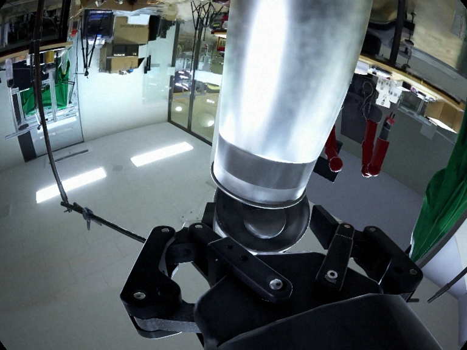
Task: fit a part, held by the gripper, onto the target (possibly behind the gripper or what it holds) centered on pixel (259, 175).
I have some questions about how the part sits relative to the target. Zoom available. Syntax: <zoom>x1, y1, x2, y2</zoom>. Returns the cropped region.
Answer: <zoom>160, 100, 390, 330</zoom>
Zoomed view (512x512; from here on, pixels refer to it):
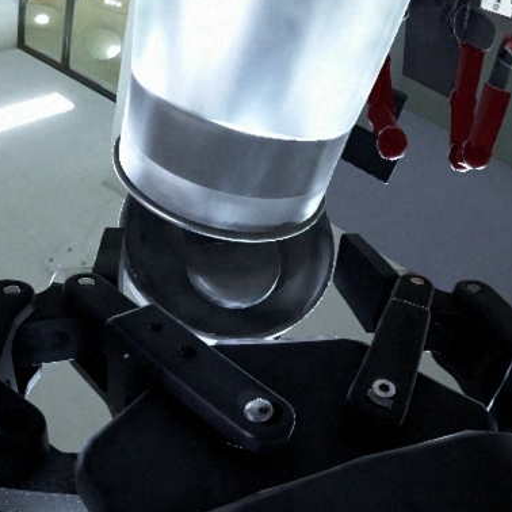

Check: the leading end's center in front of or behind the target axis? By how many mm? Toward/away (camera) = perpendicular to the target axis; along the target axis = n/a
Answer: In front, 10.6 mm

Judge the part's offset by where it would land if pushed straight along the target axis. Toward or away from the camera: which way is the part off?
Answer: Toward the camera

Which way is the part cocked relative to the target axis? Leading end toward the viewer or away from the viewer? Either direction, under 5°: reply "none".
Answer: Toward

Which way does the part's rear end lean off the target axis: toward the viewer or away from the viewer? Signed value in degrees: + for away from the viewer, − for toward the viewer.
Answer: 22

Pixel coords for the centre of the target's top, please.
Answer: [221, 167]

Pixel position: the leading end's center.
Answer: [232, 230]

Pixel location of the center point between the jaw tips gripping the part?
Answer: [229, 243]

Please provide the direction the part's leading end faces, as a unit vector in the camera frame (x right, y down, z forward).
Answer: [0.09, -0.57, -0.82]

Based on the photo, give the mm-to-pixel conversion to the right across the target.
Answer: 2.6

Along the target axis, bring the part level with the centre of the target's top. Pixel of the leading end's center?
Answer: [245, 190]
